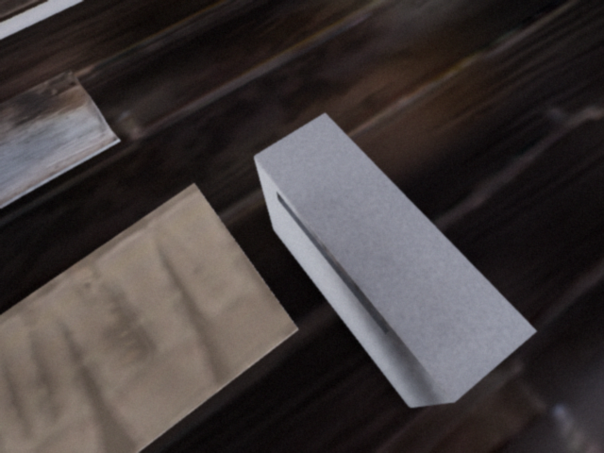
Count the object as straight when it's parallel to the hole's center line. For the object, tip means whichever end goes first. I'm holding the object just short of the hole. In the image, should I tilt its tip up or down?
Down

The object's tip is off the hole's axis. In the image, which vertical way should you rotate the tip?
Down

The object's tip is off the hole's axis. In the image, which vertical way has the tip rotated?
Up

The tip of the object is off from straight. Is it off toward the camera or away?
toward

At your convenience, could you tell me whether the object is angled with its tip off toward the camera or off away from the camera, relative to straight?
Toward

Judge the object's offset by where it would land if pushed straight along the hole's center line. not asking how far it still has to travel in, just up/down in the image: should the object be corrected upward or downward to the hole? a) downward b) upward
a

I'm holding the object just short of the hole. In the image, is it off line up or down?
up

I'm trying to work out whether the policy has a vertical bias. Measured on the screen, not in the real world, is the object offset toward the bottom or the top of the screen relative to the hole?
Top

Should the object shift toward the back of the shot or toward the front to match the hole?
Toward the back

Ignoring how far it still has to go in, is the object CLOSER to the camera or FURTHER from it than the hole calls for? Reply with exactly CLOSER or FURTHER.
CLOSER

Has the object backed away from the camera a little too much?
No
